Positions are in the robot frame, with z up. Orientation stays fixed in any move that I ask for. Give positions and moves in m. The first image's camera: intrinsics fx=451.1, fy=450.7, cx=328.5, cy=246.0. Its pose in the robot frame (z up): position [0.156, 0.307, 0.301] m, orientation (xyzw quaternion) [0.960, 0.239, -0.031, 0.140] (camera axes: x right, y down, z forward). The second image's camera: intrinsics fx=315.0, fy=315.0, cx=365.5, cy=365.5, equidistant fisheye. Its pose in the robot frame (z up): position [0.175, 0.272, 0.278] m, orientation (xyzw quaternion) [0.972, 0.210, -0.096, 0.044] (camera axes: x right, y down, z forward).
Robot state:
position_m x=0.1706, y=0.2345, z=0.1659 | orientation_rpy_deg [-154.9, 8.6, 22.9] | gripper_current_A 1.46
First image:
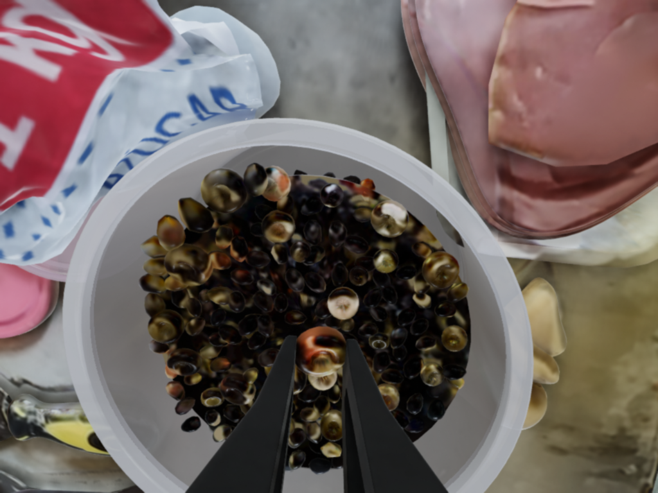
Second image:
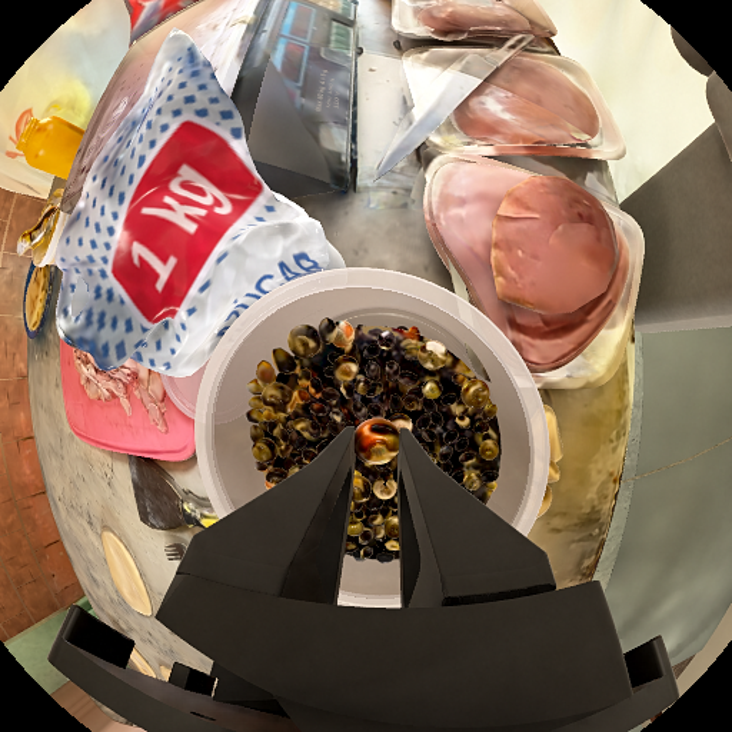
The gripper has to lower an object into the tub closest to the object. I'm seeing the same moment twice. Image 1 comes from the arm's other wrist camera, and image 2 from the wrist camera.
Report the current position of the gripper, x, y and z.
x=0.1706, y=0.2345, z=0.1659

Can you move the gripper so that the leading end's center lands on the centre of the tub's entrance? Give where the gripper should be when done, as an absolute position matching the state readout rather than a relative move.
x=0.1663, y=0.2026, z=0.1398

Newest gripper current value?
1.46 A

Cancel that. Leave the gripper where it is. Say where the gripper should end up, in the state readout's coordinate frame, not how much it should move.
x=0.1706, y=0.2345, z=0.1659
